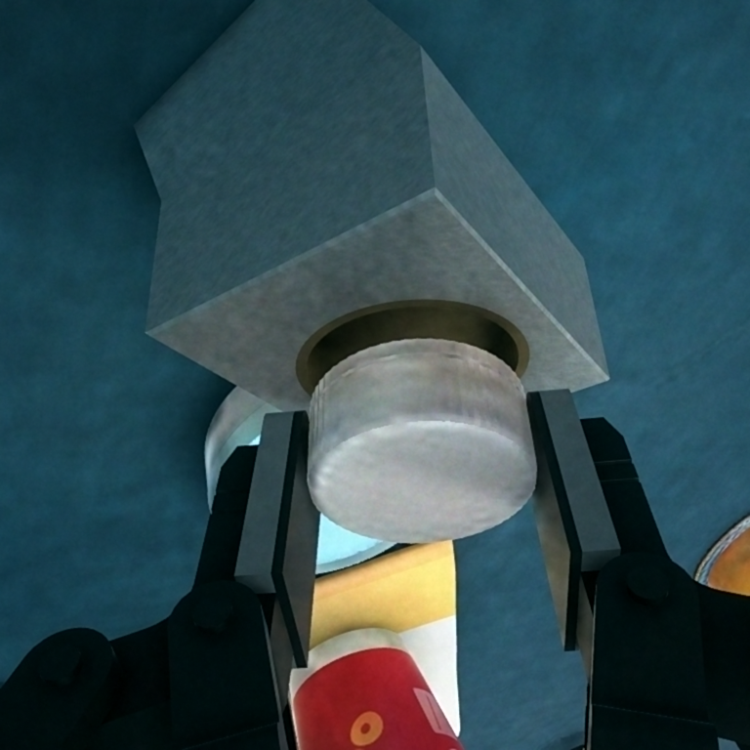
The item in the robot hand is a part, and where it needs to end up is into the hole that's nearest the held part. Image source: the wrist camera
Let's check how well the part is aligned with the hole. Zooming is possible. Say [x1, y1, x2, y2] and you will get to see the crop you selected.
[170, 170, 630, 630]
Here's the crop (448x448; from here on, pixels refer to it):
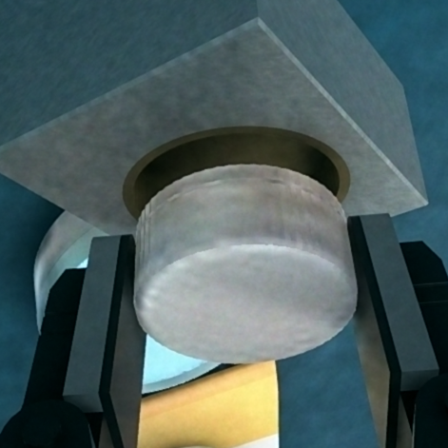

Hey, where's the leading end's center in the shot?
[240, 234]

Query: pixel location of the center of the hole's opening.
[236, 193]

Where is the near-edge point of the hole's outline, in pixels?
[231, 133]

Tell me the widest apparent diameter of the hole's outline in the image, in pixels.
207 px

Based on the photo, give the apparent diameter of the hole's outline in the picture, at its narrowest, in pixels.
108 px

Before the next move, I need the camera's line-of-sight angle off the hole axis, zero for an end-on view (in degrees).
59°

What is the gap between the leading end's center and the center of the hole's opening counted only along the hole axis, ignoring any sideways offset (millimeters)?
10.2 mm

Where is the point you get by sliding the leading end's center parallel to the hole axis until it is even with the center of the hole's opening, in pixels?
[237, 187]

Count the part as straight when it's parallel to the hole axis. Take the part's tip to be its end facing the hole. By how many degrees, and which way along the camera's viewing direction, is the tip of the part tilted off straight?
9° away from the camera

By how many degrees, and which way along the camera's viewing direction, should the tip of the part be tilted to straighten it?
9° toward the camera

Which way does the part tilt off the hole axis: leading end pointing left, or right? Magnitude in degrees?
0°

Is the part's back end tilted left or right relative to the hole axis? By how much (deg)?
0°

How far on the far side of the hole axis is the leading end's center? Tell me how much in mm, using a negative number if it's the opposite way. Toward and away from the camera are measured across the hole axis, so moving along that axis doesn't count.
-2.3
